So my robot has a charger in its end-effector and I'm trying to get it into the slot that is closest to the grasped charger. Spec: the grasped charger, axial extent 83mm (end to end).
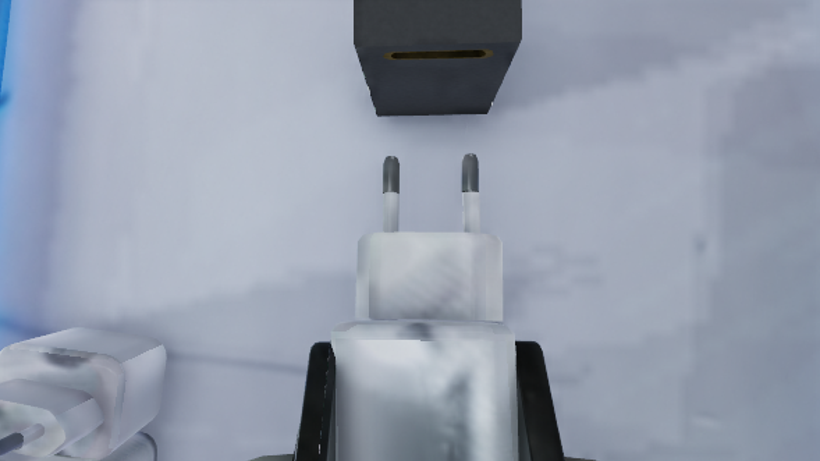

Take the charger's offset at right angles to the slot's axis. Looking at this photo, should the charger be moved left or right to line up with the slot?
It should be moved right.
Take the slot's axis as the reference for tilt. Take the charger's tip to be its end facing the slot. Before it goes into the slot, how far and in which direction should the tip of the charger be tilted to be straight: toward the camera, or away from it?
6° toward the camera
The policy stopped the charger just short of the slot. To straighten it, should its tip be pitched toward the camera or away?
Its tip should be pitched toward the camera.
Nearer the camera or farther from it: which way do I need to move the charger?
Farther from it.
